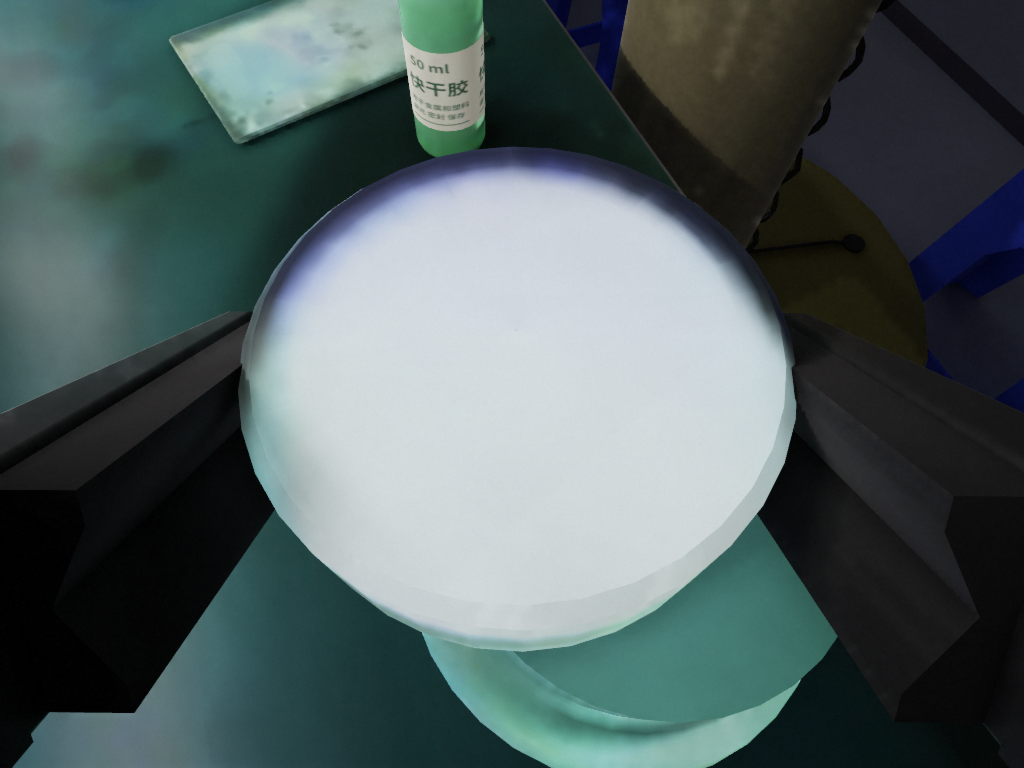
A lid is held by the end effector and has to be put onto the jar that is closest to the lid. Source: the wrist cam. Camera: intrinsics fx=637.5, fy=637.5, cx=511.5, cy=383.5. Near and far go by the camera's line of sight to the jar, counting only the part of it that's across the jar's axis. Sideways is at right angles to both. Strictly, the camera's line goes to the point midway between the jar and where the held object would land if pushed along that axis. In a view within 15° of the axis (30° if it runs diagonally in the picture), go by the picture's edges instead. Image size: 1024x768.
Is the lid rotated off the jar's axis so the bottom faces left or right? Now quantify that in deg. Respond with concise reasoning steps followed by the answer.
Bottom at [516, 405]
10 mm back along its center line: [516, 371]
If it were straight, that would be at [518, 374]
The difference has a component of 3.1 px left
At about 7.48 px/mm, that's 3.1 / 7.48 = 0.4 mm
Its upper end leans asin(0.4 / 10) = 2° that way, so its bottom points right
Answer: right, 2°
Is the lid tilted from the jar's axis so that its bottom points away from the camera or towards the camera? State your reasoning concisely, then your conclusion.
Bottom at [516, 405]
10 mm back along its center line: [516, 371]
If it were straight, that would be at [518, 374]
The difference has a component of 2.1 px away from the camera
At about 6.79 px/mm, that's 2.1 / 6.79 = 0.3 mm
Its upper end leans asin(0.3 / 10) = 2° that way, so its bottom points towards the camera
Answer: towards
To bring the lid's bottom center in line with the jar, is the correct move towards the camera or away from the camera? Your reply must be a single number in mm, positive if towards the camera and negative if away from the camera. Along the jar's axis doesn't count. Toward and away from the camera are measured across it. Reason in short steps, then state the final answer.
Bottom at [516, 405], jar at [653, 487]
Gap along the axis ≈ 5.0 mm
Pushed straight on, it lands at [515, 419]
Its miss has a component of 18.1 px away from the camera
Scale that way ≈ 6.23 px/mm
Offset = 18.1 / 6.23 = 2.9 mm
Answer: 2.9
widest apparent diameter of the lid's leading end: 462 px
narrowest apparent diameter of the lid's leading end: 416 px
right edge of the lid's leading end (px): [744, 481]
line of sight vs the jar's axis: 22°
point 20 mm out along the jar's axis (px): [690, 437]
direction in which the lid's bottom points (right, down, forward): [0.01, 0.48, 0.88]
